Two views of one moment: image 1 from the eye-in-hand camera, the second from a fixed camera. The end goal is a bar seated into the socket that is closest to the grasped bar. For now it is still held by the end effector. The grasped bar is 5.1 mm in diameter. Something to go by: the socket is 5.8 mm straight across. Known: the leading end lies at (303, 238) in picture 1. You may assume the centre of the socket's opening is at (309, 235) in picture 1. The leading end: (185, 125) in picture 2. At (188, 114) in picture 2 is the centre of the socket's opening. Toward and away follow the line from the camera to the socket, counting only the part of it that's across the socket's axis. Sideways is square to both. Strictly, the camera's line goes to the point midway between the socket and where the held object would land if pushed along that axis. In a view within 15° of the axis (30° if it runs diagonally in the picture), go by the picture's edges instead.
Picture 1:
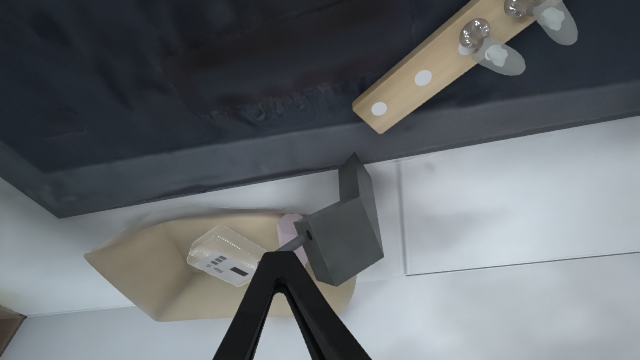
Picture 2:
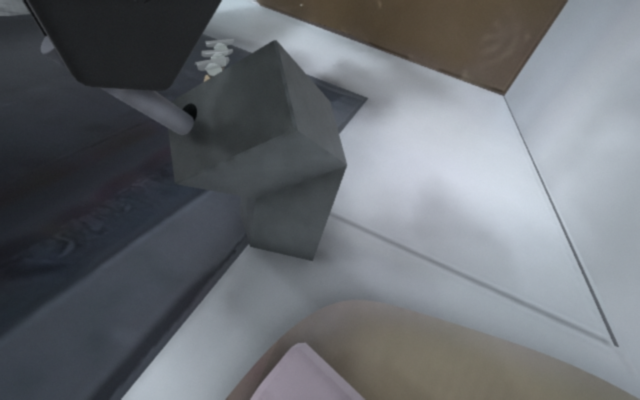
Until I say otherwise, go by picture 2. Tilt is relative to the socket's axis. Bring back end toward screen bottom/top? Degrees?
Toward screen bottom, 9°

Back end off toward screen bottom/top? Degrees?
Toward screen top, 9°

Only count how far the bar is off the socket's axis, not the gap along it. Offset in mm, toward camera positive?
3 mm

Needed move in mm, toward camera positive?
-3 mm

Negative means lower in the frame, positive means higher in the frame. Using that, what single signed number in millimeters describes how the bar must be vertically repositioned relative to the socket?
+3 mm

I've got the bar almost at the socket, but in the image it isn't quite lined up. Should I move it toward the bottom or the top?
top

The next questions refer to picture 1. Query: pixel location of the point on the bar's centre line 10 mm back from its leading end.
(287, 248)

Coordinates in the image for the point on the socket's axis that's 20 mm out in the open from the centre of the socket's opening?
(274, 253)

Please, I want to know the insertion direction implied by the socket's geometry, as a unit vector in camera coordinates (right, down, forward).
[0.82, -0.34, 0.46]

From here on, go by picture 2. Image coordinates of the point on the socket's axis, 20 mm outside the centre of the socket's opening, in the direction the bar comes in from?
(99, 73)

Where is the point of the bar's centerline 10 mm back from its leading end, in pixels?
(148, 101)

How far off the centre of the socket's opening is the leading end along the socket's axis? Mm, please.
2 mm

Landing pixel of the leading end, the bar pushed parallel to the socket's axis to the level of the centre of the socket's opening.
(193, 128)

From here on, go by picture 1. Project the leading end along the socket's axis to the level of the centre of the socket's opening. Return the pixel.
(306, 236)

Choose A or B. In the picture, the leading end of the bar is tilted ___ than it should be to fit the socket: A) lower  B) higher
B
